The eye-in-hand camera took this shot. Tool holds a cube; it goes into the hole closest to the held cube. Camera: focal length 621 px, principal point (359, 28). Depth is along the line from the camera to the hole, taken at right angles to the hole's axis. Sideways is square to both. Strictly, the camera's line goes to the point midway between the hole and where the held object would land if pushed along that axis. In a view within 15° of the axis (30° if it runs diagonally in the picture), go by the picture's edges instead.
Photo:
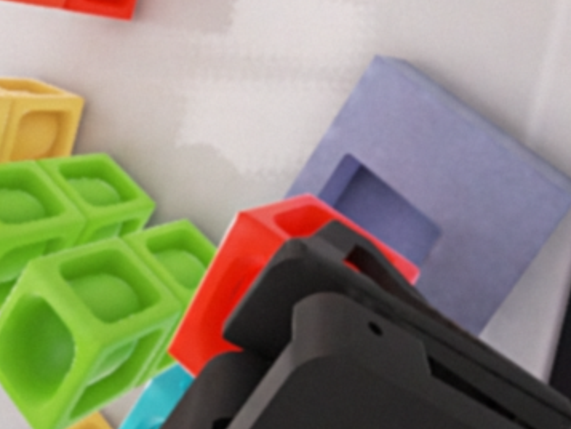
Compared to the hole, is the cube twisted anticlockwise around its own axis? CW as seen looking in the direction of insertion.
yes

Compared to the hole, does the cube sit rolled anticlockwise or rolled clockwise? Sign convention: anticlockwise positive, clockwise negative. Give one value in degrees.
6.5
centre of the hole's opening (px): (360, 238)
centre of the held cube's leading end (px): (331, 288)
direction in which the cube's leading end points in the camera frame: [0.35, 0.13, 0.93]
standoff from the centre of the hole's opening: 35 mm
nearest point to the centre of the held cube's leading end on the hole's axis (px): (318, 260)
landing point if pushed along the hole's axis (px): (372, 262)
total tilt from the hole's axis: 2.6°
